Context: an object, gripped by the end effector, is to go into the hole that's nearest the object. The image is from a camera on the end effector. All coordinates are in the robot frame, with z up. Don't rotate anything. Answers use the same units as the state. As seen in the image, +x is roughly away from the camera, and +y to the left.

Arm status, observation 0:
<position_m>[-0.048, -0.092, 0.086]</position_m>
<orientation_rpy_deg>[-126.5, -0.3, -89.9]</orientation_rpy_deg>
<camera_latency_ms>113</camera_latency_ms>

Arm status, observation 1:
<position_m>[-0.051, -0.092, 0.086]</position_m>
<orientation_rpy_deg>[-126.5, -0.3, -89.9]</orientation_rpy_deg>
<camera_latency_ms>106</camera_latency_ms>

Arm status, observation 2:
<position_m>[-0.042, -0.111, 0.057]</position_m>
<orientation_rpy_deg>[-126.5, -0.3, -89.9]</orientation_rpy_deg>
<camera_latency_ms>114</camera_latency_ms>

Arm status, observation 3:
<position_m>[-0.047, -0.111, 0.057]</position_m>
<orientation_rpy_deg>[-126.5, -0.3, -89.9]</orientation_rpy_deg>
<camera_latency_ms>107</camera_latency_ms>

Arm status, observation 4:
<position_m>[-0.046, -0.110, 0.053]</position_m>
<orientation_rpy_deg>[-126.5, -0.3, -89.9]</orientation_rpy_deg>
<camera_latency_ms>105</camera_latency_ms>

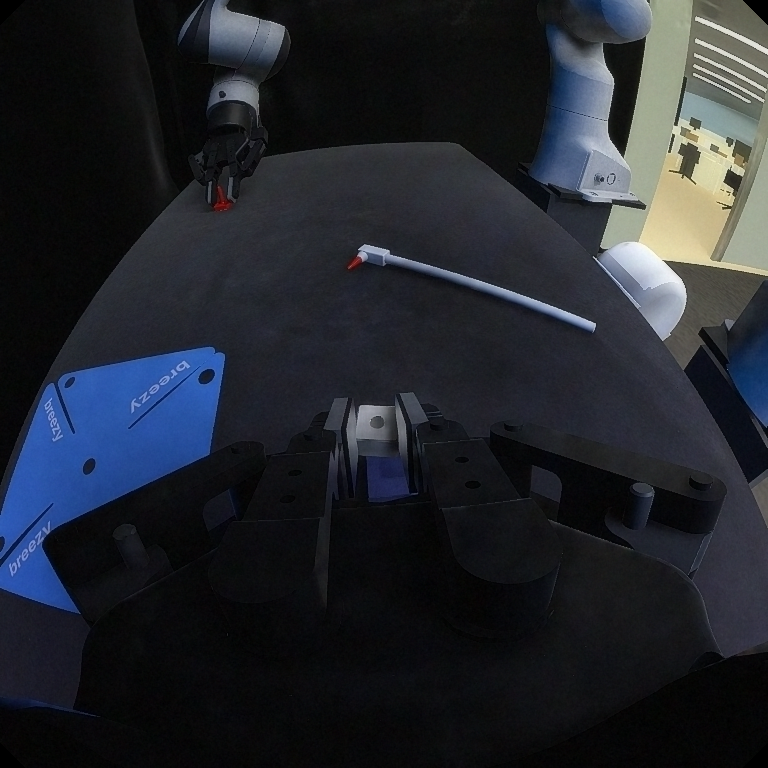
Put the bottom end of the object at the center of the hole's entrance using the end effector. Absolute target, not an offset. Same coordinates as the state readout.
[-0.042, -0.118, 0.026]
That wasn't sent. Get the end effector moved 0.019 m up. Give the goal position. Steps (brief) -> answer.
Now at [-0.046, -0.110, 0.053]
Move by [0.000, 0.000, 0.019]
x: -0.046 + 0.000 = -0.046
y: -0.110 + 0.000 = -0.110
z: 0.053 + 0.019 = 0.072
Final answer: [-0.046, -0.110, 0.072]
